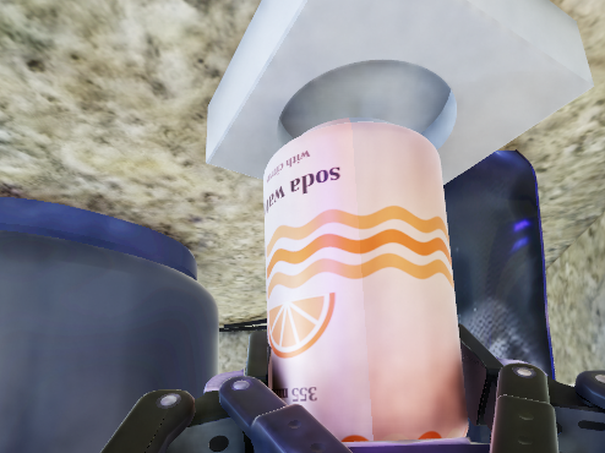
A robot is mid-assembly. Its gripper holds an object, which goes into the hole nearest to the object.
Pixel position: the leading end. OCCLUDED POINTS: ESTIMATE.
[348, 152]
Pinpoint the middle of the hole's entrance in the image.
[364, 132]
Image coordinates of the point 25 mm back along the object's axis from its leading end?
[352, 213]
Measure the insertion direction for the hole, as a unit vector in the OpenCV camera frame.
[-0.03, -0.96, 0.30]
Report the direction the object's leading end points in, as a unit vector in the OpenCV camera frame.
[-0.04, -0.98, 0.18]
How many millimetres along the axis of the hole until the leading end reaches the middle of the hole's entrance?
13 mm
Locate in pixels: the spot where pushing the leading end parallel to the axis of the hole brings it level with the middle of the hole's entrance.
[346, 125]
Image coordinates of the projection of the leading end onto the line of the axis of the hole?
[366, 159]
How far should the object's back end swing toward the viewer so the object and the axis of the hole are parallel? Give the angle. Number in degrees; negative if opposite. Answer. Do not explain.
7
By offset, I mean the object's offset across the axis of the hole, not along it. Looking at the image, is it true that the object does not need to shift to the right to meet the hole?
No
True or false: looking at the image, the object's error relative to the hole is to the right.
False
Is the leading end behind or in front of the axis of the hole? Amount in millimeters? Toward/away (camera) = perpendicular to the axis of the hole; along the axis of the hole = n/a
6 mm in front
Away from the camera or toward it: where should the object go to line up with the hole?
Away from it
